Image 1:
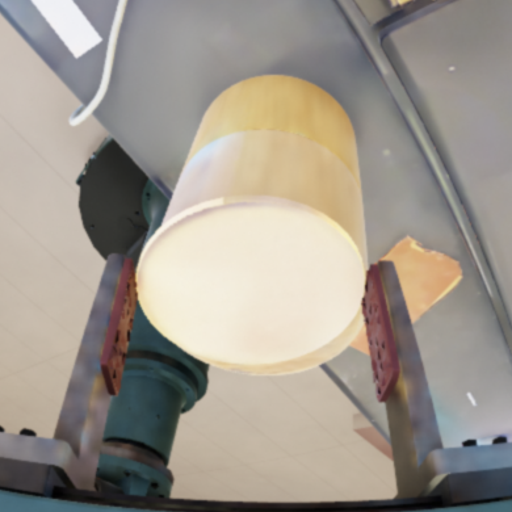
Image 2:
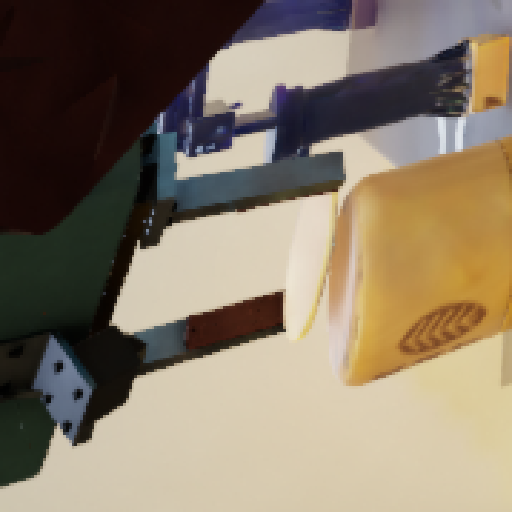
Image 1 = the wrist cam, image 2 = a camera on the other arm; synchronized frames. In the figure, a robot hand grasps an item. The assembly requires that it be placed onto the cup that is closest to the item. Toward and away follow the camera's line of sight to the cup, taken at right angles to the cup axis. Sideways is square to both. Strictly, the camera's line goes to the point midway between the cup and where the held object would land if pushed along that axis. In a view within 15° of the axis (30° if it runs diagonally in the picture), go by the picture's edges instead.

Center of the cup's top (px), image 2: (340, 284)

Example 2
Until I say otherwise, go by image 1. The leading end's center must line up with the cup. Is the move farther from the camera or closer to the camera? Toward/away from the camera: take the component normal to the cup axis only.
Farther

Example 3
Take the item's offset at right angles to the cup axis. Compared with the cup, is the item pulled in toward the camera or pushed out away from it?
Pulled in
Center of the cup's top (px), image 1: (252, 319)

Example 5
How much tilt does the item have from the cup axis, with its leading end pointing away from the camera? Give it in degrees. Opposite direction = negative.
1.9

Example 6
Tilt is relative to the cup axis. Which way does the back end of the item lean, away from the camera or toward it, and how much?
Toward the camera, 1.9 degrees.
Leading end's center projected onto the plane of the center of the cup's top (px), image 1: (253, 269)
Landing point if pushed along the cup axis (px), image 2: (336, 240)
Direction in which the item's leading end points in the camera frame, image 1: [0.05, -0.65, 0.75]
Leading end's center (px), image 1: (250, 289)

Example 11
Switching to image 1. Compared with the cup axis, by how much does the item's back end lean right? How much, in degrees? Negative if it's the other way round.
6.3
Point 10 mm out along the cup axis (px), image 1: (249, 340)
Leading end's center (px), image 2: (314, 247)
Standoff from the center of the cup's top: 8.8 mm
